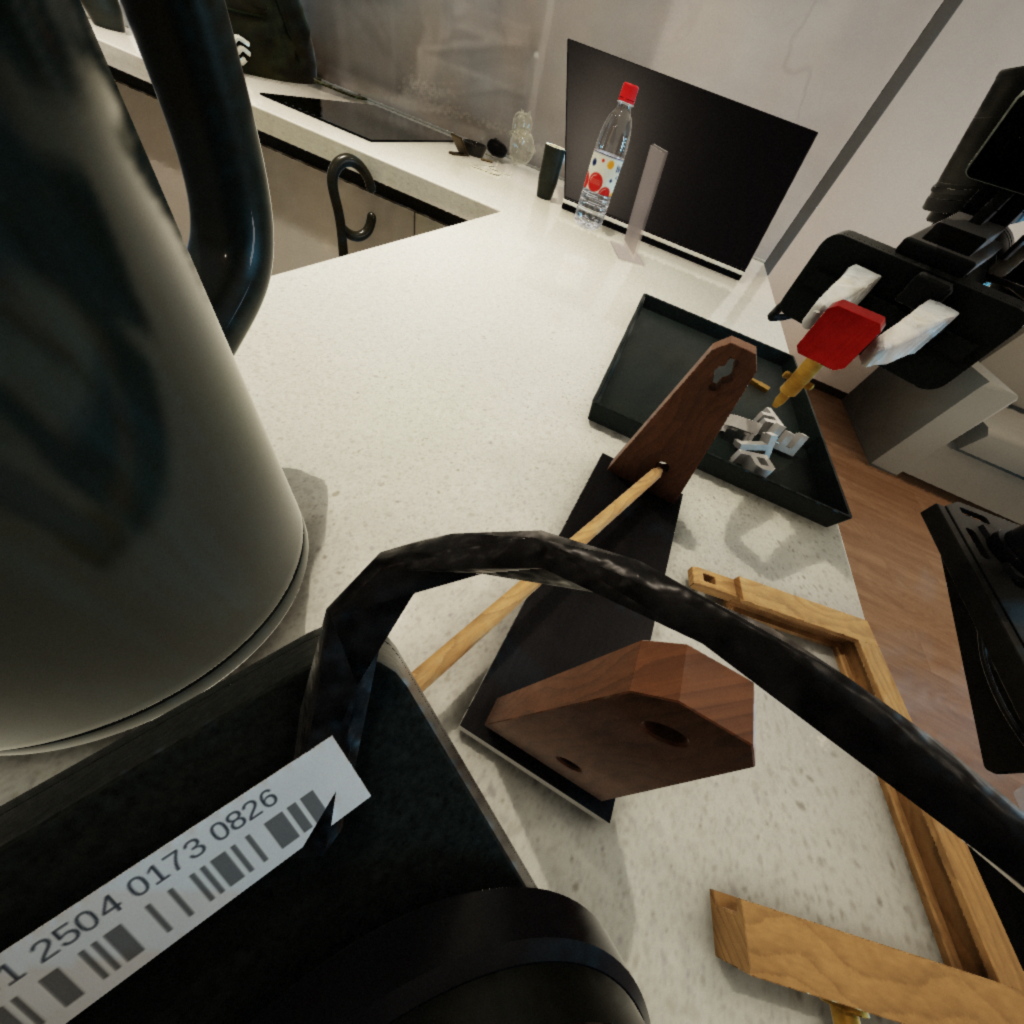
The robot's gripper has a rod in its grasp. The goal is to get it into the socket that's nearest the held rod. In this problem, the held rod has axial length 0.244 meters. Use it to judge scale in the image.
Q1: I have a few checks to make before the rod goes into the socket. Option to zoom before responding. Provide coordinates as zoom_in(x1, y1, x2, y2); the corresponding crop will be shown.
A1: zoom_in(620, 430, 720, 530)
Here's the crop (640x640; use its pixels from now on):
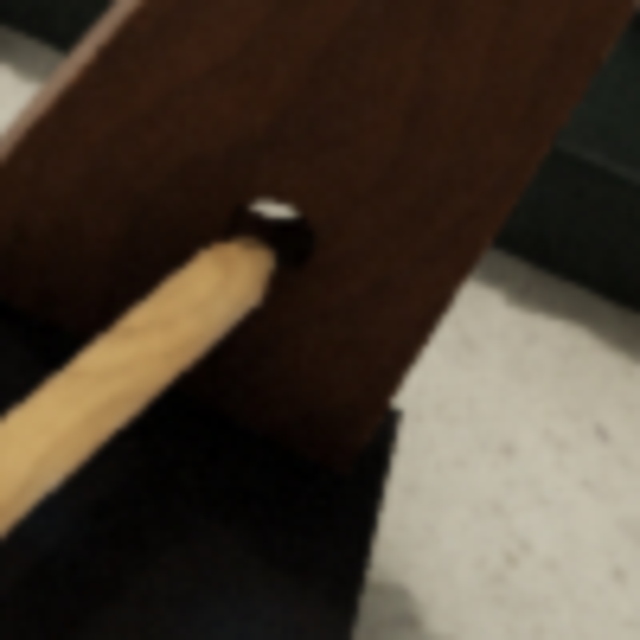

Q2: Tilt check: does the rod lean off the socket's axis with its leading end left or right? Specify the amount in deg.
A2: right, 16 degrees

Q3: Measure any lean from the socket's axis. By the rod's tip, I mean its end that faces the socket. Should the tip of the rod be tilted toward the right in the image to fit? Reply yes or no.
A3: no

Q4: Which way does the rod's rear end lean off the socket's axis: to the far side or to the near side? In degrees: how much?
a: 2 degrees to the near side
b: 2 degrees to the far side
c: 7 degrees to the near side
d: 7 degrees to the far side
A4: c

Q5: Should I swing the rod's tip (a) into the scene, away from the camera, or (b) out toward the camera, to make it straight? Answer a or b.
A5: b
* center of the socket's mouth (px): [265, 239]
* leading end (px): [250, 259]
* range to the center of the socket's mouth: 27.2 cm
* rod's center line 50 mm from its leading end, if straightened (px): [157, 554]
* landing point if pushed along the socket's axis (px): [257, 237]
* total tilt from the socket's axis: 18 degrees
